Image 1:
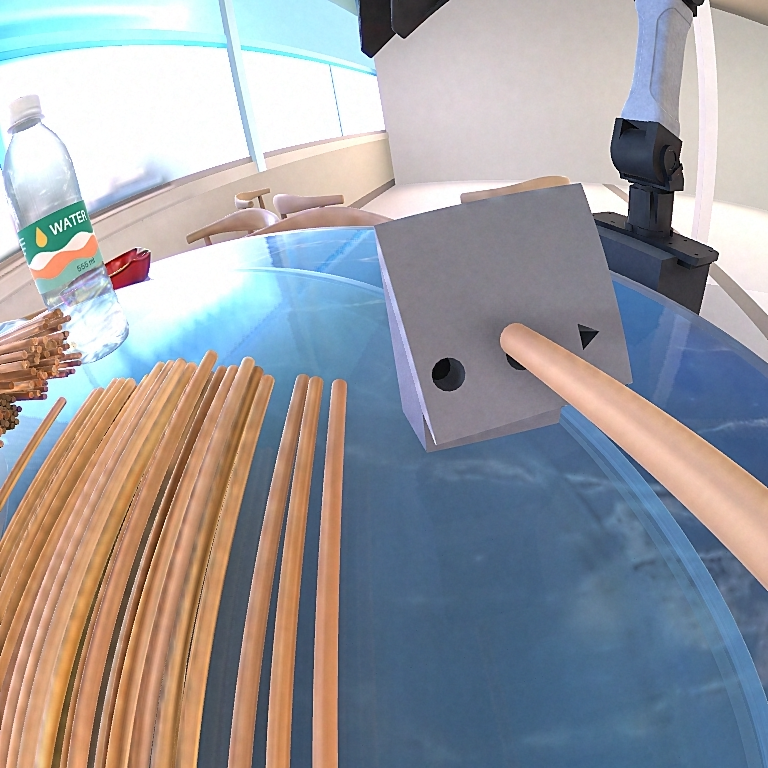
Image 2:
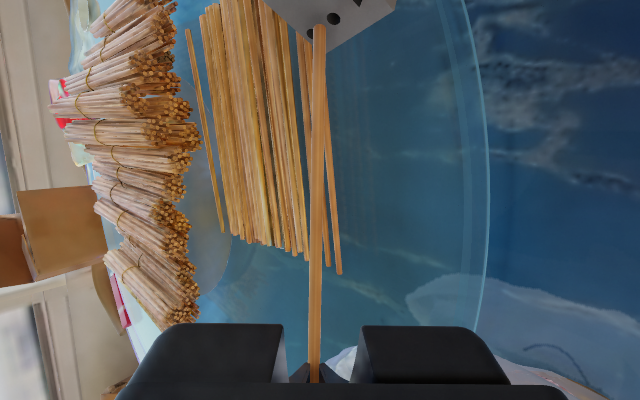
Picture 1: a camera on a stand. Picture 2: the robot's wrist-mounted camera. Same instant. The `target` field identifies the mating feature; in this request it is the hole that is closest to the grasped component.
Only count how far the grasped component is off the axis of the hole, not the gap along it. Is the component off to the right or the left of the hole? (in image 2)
It's off to the left.

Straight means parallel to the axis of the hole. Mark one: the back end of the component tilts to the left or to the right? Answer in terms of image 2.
right

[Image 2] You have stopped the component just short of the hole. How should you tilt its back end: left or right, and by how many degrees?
Left, 14°

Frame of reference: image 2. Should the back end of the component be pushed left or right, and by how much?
Left, 14°

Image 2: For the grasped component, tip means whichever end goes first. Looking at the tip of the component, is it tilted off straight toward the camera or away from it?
Toward
